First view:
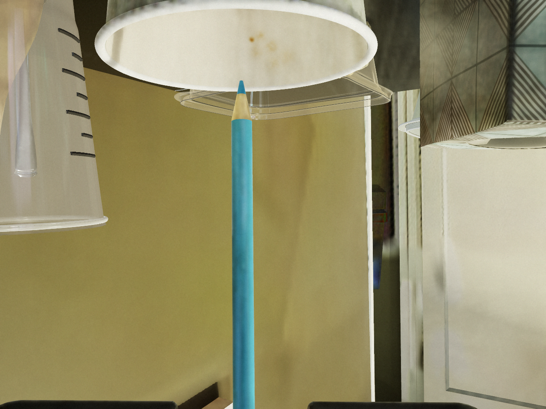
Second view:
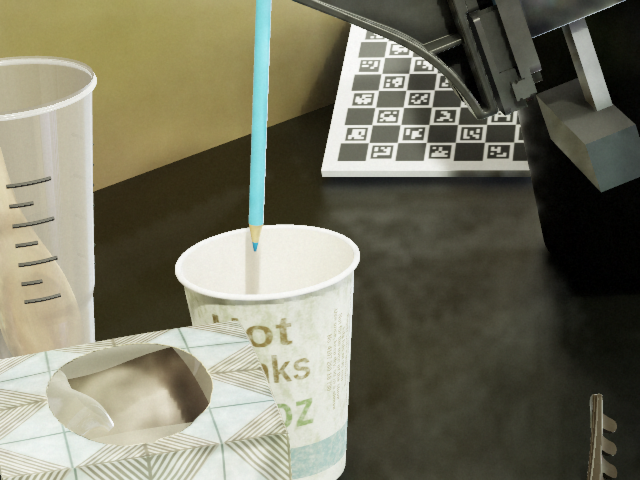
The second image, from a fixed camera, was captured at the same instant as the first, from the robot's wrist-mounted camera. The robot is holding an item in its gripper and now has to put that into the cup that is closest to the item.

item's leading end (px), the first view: (241, 80)
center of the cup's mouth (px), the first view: (239, 61)
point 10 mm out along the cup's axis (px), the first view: (239, 92)
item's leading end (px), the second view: (255, 251)
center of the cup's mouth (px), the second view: (267, 258)
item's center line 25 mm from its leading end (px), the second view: (256, 202)
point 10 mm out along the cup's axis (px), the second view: (265, 239)
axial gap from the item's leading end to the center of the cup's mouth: 4.7 mm
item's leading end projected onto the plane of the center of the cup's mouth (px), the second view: (255, 260)
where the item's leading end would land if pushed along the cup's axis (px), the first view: (241, 66)
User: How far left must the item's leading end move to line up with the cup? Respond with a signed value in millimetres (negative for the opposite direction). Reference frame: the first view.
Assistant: 0.6
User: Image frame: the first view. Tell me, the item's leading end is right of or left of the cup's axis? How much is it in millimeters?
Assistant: 0.6 mm right
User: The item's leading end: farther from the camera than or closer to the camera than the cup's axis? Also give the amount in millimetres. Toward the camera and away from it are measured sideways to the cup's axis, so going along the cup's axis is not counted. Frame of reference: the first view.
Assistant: 5.6 mm farther
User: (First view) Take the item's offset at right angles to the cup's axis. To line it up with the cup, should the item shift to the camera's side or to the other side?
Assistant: the camera's side
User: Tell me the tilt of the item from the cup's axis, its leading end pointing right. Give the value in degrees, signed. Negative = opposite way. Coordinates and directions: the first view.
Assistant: 1
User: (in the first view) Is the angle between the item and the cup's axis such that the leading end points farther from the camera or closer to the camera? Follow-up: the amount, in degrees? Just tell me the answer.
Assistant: 7° farther
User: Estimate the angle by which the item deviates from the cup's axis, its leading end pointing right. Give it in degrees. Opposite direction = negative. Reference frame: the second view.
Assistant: -7
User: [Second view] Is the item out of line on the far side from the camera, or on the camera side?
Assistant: On the camera side, 1.0 mm.
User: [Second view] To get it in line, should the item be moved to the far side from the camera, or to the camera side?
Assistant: To the far side from the camera, 1.0 mm.
